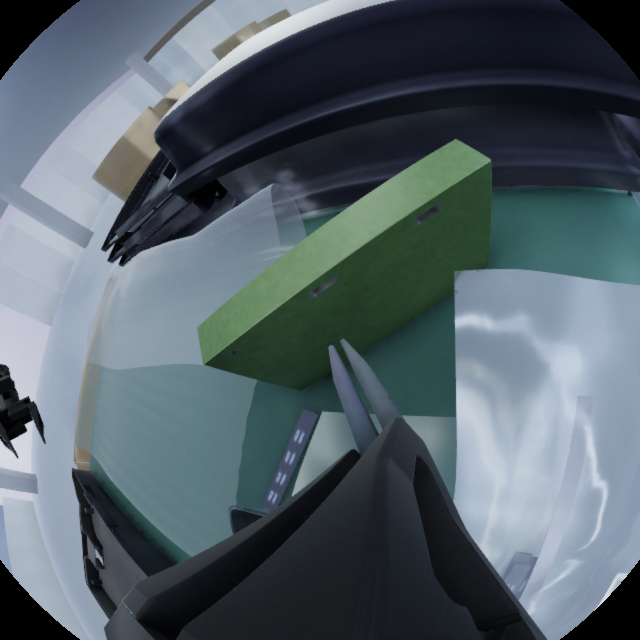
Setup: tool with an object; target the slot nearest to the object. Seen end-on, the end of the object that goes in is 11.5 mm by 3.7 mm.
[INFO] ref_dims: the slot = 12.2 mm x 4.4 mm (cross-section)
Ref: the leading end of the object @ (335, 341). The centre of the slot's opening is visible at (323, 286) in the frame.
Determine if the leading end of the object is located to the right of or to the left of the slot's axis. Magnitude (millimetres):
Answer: Left, 6.1 mm
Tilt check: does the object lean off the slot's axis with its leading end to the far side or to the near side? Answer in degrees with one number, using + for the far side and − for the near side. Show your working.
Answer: If it were straight, the object would be seen about 64° from end-on
It's seen about 62° from end-on
Its tail end leans 64 - 62 = 2° to the near side, so its leading end points to the far side
Answer: 2
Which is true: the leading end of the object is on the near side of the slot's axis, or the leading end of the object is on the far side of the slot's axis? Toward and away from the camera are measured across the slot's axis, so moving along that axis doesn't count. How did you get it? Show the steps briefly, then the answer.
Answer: Leading end at (335, 341), slot at (323, 286)
Gap along the axis ≈ 24.7 mm
Pushed straight in, it lands at (313, 296)
Its miss has a component of 4.0 px to the far side
Scale that way ≈ 1.38 px/mm
Offset = 4.0 / 1.38 = 2.9 mm
Answer: Far side
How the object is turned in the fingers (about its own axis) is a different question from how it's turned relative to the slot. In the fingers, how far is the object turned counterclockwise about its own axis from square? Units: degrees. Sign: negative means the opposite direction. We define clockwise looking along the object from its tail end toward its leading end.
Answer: -12
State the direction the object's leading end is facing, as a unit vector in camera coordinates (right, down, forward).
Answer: [-0.36, -0.75, 0.56]
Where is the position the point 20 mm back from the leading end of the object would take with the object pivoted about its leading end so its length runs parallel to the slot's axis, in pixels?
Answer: (357, 385)
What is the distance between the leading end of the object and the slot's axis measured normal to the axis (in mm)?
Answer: 6.7 mm
